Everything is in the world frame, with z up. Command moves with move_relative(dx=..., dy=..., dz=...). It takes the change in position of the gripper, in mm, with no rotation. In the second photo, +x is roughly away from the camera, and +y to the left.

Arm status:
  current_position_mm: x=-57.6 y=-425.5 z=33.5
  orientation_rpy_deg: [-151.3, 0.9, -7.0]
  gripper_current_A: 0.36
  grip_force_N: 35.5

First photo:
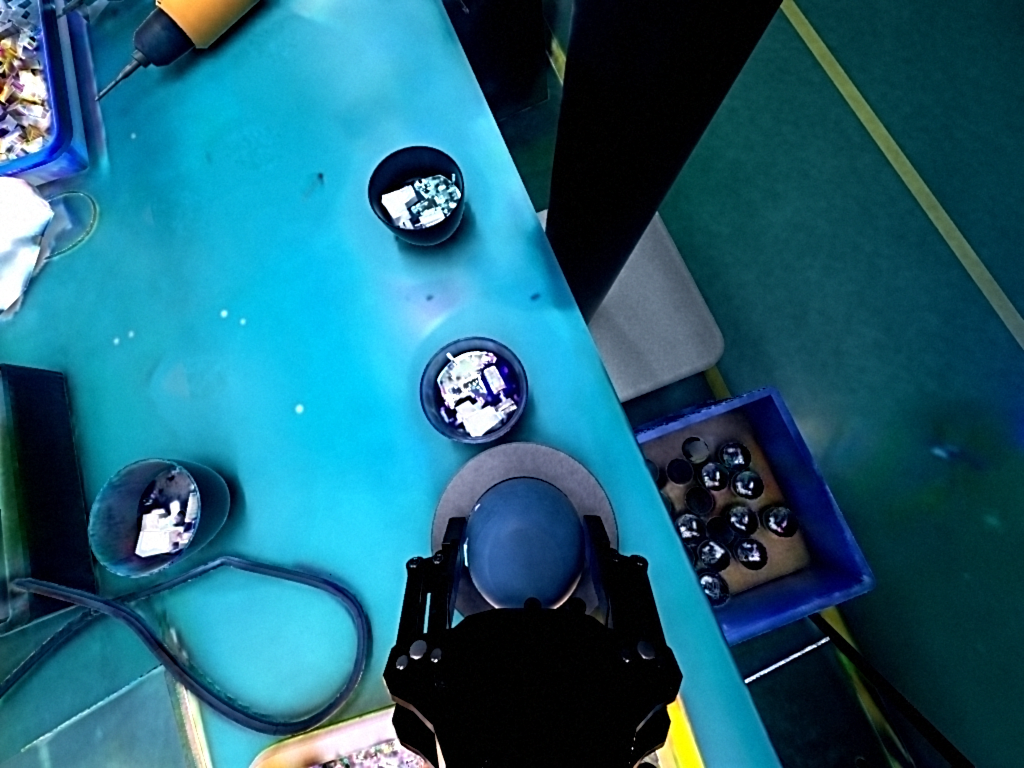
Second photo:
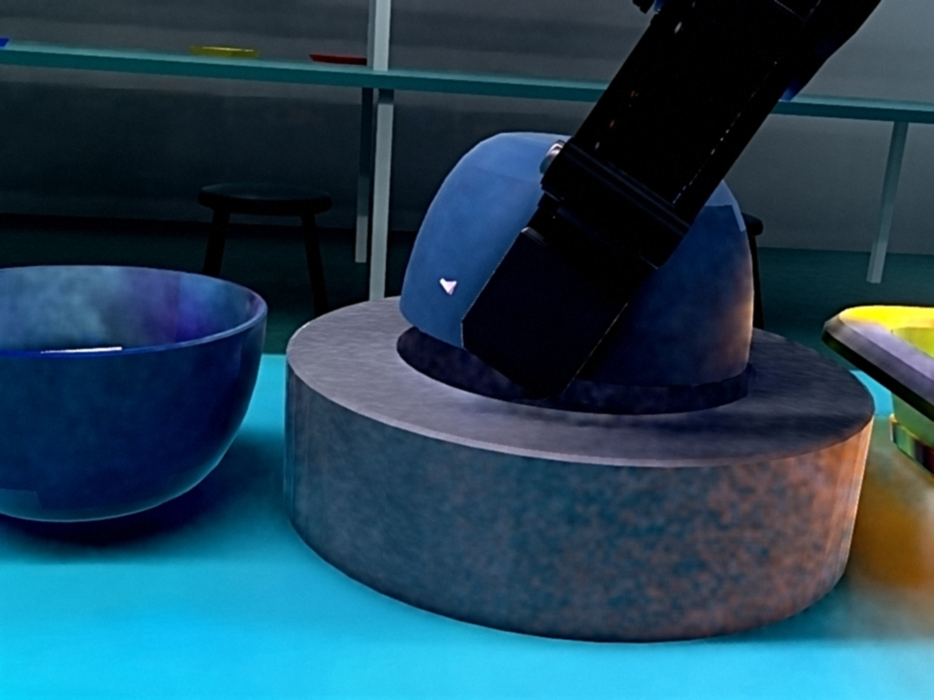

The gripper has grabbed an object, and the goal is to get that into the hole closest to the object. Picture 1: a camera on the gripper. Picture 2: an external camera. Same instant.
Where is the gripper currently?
x=-57.6 y=-425.5 z=33.5
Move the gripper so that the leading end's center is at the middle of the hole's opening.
move_relative(dx=-0.2, dy=-1.1, dz=-4.5)
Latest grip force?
35.5 N
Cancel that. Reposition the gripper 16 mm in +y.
move_relative(dx=0.0, dy=16.0, dz=0.0)
